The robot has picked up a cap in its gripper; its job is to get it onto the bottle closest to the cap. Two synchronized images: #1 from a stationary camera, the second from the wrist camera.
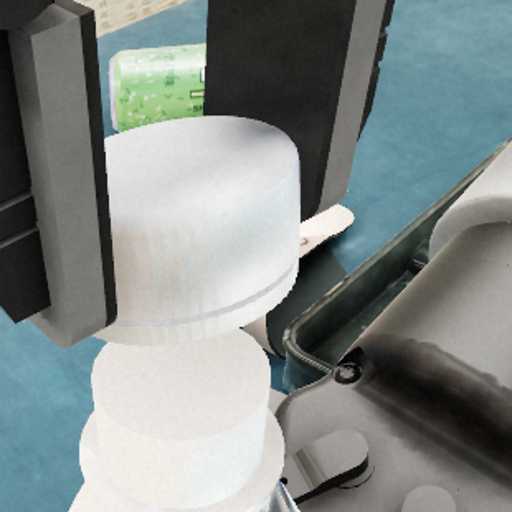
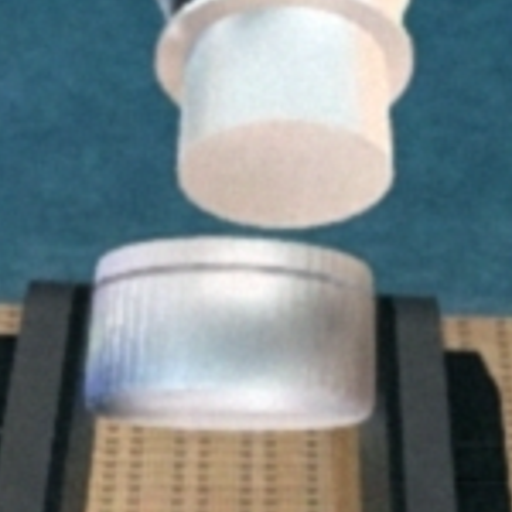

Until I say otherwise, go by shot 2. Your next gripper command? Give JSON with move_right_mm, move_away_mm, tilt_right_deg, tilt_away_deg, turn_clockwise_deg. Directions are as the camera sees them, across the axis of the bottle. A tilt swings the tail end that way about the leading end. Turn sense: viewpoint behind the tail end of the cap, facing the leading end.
{"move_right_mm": 5.8, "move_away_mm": -6.7, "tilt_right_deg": 2, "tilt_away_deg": -13, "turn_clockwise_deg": 0}
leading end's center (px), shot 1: (178, 283)
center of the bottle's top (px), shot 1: (179, 372)
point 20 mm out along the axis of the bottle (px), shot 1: (179, 254)
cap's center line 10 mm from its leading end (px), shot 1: (168, 214)
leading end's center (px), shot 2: (236, 271)
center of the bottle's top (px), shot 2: (286, 179)
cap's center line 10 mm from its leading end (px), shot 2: (232, 355)
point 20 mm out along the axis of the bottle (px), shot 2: (287, 339)
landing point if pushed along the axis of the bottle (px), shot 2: (237, 207)
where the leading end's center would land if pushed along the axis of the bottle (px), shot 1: (178, 329)
